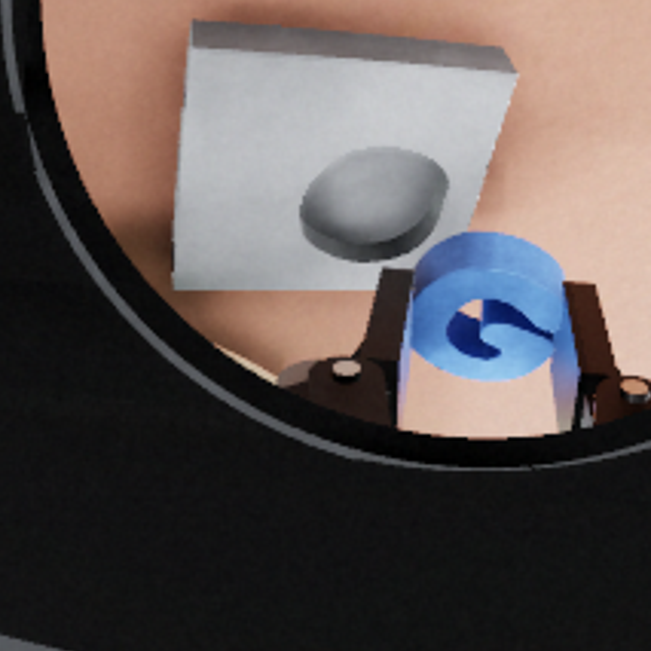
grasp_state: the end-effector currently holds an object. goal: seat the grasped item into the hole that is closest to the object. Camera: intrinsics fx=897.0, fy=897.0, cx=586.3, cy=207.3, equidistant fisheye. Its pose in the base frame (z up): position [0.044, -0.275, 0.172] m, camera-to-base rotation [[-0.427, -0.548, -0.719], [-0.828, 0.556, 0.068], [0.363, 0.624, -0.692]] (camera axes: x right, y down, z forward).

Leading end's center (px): [486, 286]
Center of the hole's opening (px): [375, 205]
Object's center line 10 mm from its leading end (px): [485, 320]
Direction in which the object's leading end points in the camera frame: [-0.07, -0.60, 0.79]
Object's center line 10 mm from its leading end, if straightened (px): [500, 321]
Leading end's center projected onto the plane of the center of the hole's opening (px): [444, 185]
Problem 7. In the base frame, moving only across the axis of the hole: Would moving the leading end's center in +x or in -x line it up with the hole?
+x
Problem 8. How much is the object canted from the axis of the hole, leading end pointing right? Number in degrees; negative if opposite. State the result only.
16.5
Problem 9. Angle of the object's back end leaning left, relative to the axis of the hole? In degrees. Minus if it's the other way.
16.5
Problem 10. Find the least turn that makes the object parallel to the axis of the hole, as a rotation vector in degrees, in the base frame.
[13, -12, 0]
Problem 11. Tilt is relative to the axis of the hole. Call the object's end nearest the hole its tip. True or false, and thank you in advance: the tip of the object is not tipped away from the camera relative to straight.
False
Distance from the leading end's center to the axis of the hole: 17.0 mm
